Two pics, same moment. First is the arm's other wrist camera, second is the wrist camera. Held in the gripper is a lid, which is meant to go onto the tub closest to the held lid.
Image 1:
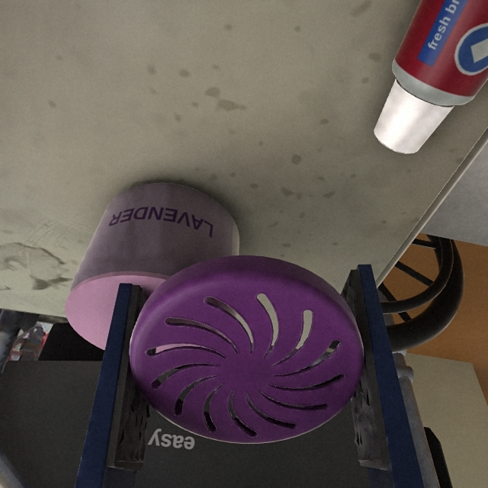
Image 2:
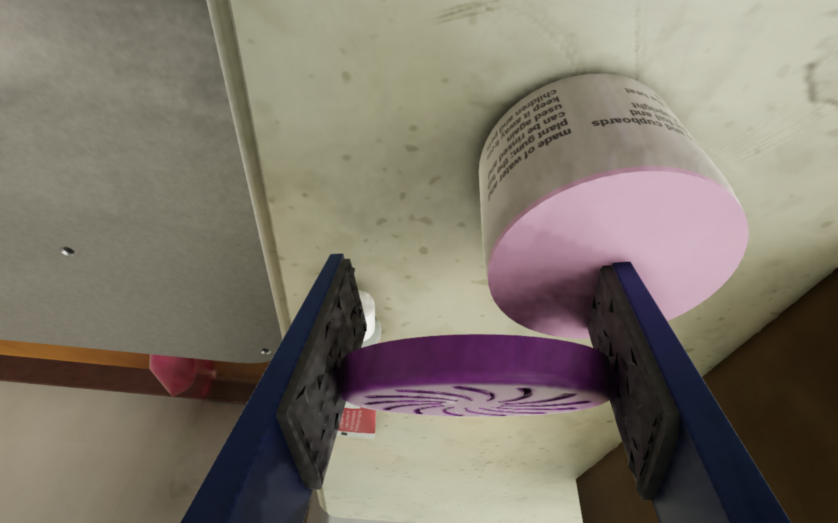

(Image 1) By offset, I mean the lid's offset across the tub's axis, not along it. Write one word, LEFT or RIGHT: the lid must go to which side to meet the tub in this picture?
LEFT
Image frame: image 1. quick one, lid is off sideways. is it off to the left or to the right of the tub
to the right
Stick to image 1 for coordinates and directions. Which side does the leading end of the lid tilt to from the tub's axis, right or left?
Right
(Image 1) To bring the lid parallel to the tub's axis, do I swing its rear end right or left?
Right
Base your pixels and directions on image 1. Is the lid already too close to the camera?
Yes
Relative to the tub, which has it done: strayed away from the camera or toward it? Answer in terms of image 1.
toward
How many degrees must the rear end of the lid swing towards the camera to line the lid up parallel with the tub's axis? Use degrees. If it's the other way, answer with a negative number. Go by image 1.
-18
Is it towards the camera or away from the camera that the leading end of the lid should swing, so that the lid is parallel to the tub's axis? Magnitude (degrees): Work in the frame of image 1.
Towards, 18°
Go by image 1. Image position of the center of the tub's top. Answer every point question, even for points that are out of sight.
(151, 326)
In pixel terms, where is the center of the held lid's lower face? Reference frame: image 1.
(246, 350)
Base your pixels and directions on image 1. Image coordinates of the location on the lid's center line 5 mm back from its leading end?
(245, 363)
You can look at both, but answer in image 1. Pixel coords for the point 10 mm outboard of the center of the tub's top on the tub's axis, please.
(144, 353)
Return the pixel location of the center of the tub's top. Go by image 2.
(609, 271)
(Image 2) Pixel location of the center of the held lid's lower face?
(471, 368)
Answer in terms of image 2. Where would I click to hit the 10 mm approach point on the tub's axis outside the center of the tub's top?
(621, 305)
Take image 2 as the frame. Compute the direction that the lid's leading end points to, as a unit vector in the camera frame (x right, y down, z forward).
[0.02, -0.91, 0.42]
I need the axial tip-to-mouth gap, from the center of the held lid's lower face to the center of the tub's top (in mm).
15.8 mm
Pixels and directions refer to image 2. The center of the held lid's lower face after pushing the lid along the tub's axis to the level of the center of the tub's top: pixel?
(468, 315)
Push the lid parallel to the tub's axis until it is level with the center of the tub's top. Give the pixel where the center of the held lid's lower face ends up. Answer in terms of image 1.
(248, 303)
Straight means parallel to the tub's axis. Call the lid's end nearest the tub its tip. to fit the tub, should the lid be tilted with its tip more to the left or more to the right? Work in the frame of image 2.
left
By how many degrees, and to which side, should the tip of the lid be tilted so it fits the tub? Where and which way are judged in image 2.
4° to the left
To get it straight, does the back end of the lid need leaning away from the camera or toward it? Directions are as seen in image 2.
Toward the camera
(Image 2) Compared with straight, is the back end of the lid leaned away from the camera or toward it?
Away from the camera
